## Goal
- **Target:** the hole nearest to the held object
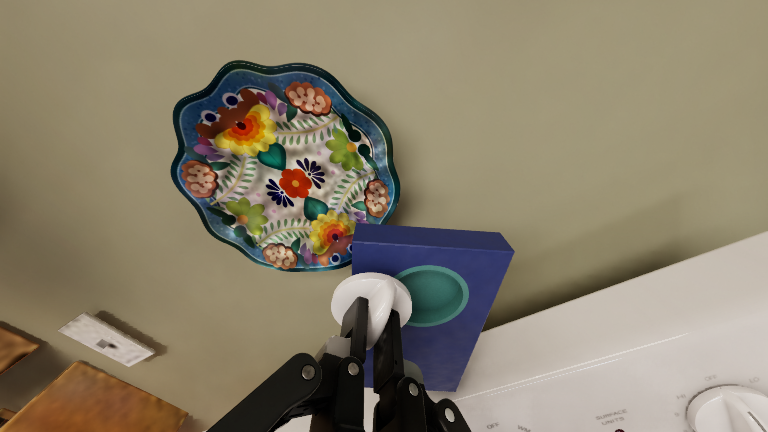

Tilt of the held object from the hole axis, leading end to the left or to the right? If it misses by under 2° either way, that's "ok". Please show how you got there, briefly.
Leading end at (371, 302)
20 mm back along its center line: (370, 330)
If it were straight, that would be at (370, 330)
The difference has a component of 0.2 px to the right
At about 1.75 px/mm, that's 0.2 / 1.75 = 0.1 mm
Its tail end leans asin(0.1 / 20) = 0° that way
Answer: ok

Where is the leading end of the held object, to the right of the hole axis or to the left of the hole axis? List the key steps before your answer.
Leading end at (371, 302), hole at (425, 298)
Gap along the axis ≈ 10.1 mm
Pushed straight in, it lands at (372, 290)
Its miss has a component of 51.9 px to the left
Scale that way ≈ 1.46 px/mm
Offset = 51.9 / 1.46 = 35.5 mm
Answer: Left

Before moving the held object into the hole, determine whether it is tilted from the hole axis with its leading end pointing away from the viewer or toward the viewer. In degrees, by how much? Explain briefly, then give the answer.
If it were straight, the held object would be seen about 49° from end-on
It's seen about 48° from end-on
Its tail end leans 49 - 48 = 1° toward the viewer, so its leading end points away from the viewer
Answer: 1° away

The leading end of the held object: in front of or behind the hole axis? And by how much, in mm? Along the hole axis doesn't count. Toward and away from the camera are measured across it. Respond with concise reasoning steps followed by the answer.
Leading end at (371, 302), hole at (425, 298)
Gap along the axis ≈ 10.1 mm
Pushed straight in, it lands at (372, 290)
Its miss has a component of 10.4 px toward the viewer
Scale that way ≈ 1.05 px/mm
Offset = 10.4 / 1.05 = 9.9 mm
Answer: 9.9 mm in front
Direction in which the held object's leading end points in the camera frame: [0.00, -0.47, 0.89]
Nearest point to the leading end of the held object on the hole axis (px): (427, 310)
